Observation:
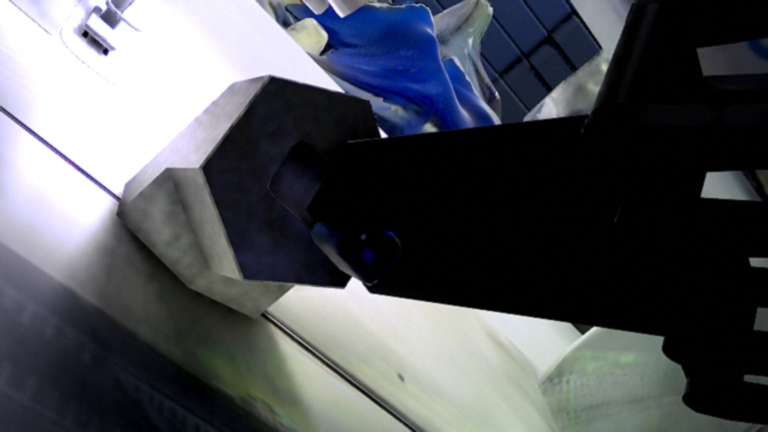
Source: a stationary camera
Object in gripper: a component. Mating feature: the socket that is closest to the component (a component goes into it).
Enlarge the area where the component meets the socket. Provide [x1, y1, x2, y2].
[120, 60, 410, 350]
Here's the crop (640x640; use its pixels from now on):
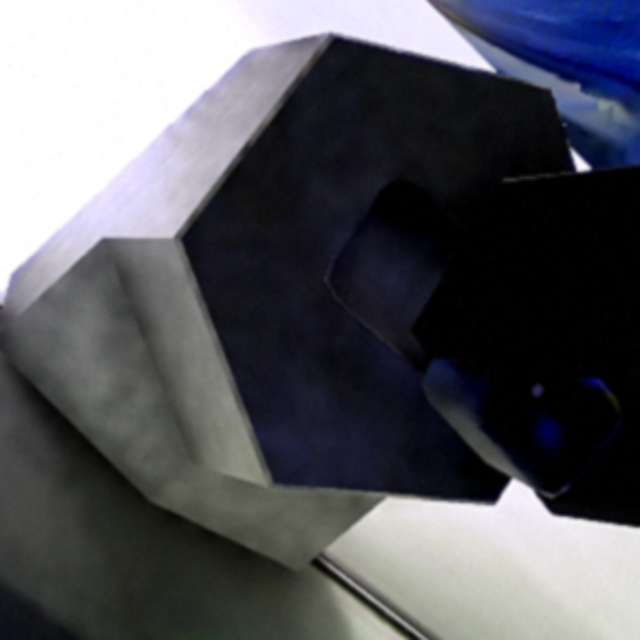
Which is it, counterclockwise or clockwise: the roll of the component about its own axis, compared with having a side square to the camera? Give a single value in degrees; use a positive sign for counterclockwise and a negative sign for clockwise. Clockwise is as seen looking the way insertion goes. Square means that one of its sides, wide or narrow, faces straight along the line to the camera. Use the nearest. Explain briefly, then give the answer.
Across its leading end, its midline runs from x=452, y=429 to x=531, y=342
Square to the camera, that would run from x=466, y=439 to x=518, y=332
So it's rolled about 19° clockwise
=> -19
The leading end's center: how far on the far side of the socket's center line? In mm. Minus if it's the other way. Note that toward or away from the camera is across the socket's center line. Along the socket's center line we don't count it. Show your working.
Leading end at x=492, y=385, socket at x=418, y=278
Gap along the axis ≈ 13.8 mm
Pushed straight in, it lands at x=433, y=377
Its miss has a component of 24.5 px away from the camera
Scale that way ≈ 7.31 px/mm
Offset = 24.5 / 7.31 = 3.4 mm
=> 3.4
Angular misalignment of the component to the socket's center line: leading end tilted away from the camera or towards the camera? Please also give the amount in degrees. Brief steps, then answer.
Leading end at x=492, y=385
10 mm back along its center line: x=535, y=407
If it were straight, that would be at x=539, y=392
The difference has a component of 1.6 px towards the camera
At about 7.69 px/mm, that's 1.6 / 7.69 = 0.2 mm
Its back end leans asin(0.2 / 10) = 1° that way, so its leading end points away from the camera
=> 1 degree away
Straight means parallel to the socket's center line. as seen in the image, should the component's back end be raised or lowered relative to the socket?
it should be raised.
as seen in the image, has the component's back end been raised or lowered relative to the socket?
it's been lowered.
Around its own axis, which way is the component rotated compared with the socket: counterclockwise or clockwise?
clockwise
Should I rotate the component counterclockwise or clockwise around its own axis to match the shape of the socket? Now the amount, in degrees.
5 degrees counterclockwise
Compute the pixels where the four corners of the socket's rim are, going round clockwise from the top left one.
x=398, y=164, x=515, y=274, x=438, y=388, x=313, y=281
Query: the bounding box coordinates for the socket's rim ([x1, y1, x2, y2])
[313, 164, 515, 388]
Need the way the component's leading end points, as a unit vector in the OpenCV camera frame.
[-0.52, -0.21, 0.83]
